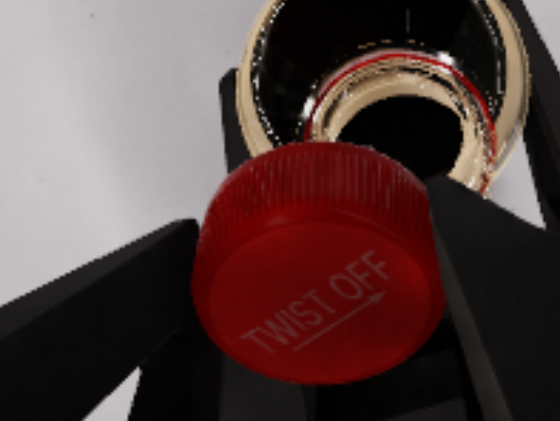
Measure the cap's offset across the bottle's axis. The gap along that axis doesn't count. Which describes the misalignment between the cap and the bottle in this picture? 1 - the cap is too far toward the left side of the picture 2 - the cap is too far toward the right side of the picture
1
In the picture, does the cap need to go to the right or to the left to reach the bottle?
It needs to go to the right.
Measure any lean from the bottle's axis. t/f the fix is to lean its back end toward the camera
true
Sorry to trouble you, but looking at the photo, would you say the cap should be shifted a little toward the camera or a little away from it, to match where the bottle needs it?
toward
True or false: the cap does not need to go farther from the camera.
True
